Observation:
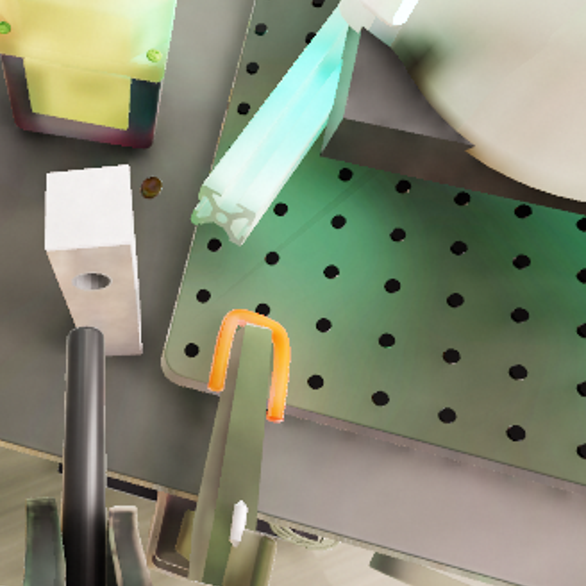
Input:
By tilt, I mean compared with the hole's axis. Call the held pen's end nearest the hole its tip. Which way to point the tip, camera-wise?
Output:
Toward the camera.
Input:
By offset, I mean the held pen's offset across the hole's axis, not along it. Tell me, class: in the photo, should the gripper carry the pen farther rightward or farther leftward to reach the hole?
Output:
It should carry it farther rightward.
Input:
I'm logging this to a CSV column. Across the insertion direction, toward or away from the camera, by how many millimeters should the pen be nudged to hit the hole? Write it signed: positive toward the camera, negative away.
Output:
-2.5
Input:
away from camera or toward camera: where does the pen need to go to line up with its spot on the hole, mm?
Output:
away from camera, 2.5 mm
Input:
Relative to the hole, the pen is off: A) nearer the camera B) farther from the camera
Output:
A
